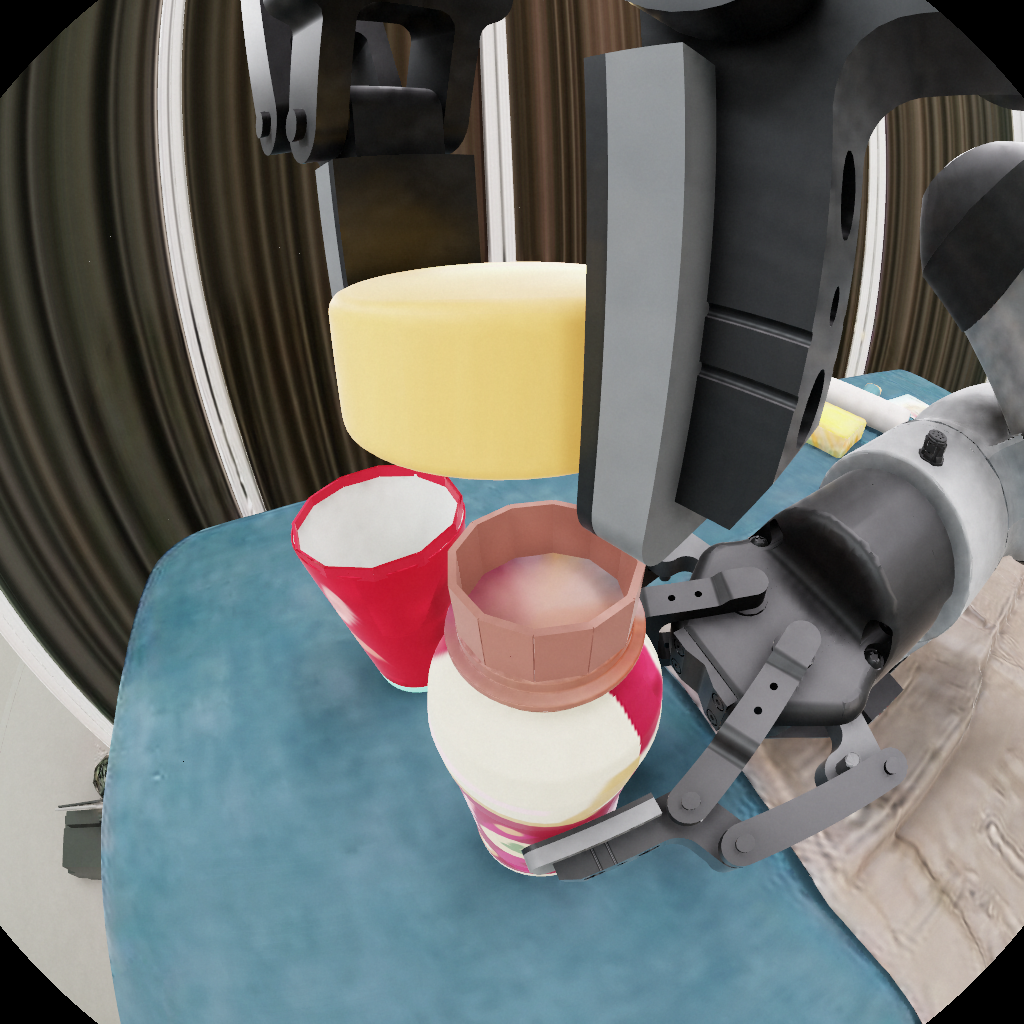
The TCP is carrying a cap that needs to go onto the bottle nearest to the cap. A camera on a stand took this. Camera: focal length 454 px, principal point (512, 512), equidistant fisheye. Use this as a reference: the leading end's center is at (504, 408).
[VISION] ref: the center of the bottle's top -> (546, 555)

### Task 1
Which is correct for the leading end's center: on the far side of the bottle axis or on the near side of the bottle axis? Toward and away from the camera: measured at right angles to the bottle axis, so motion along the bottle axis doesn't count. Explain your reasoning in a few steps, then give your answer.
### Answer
Leading end at (504, 408), bottle at (546, 555)
Gap along the axis ≈ 28.7 mm
Pushed straight on, it lands at (513, 579)
Its miss has a component of 22.9 px to the near side
Scale that way ≈ 4.27 px/mm
Offset = 22.9 / 4.27 = 5.4 mm
So: near side
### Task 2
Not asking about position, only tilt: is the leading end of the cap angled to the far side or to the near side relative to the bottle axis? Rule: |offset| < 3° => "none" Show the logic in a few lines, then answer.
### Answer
Leading end at (504, 408)
10 mm back along its center line: (503, 326)
If it were straight, that would be at (500, 327)
The difference has a component of 0.6 px to the far side
At about 2.03 px/mm, that's 0.6 / 2.03 = 0.3 mm
Its top leans asin(0.3 / 10) = 2° that way, so its leading end points to the near side
So: none
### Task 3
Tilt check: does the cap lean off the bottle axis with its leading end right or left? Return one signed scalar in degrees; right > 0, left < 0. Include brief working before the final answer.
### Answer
Leading end at (504, 408)
10 mm back along its center line: (503, 326)
If it were straight, that would be at (500, 327)
The difference has a component of 3.5 px right
At about 8.98 px/mm, that's 3.5 / 8.98 = 0.4 mm
Its top leans asin(0.4 / 10) = 2° that way, so its leading end points left
So: -2
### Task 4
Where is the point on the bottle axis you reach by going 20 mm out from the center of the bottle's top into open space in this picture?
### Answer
(546, 448)
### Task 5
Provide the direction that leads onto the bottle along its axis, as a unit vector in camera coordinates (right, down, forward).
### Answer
[0.04, 0.80, 0.59]
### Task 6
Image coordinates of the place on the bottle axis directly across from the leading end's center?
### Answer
(546, 391)
